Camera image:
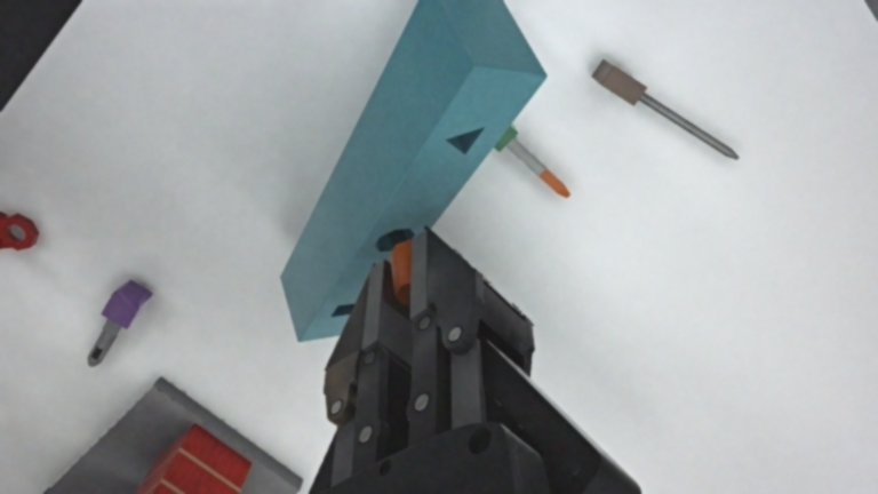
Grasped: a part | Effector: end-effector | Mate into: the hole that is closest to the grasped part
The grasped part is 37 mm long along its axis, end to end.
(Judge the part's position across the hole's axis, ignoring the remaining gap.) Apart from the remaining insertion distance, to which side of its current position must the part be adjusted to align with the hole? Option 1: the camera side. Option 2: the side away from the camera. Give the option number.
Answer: 2
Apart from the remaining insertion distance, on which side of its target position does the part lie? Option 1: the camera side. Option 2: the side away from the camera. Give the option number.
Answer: 1
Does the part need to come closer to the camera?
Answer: No.
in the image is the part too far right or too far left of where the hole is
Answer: too far right
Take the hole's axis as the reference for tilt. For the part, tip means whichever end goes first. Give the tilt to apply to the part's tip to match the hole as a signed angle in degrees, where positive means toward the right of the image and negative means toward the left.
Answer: -9°
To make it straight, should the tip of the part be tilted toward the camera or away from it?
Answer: The tip should be tilted 19° toward the camera.
